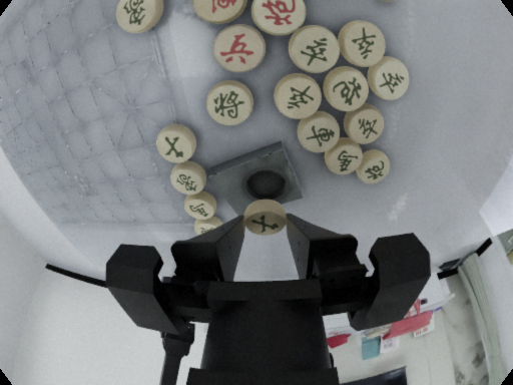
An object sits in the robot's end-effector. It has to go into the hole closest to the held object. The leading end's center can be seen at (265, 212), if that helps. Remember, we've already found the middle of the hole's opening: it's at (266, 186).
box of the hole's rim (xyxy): [245, 170, 285, 200]
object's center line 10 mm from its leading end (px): (265, 221)
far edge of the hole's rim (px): (266, 200)
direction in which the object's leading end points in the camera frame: [0.02, -0.70, 0.72]
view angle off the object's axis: 49°
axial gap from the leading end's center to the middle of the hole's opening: 2.9 cm
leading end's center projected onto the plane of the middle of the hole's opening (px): (265, 190)
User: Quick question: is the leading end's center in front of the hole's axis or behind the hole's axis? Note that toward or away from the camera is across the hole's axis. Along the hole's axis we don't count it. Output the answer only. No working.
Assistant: behind
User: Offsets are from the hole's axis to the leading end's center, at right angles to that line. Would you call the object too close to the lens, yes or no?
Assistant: No
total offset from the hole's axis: 0.5 cm
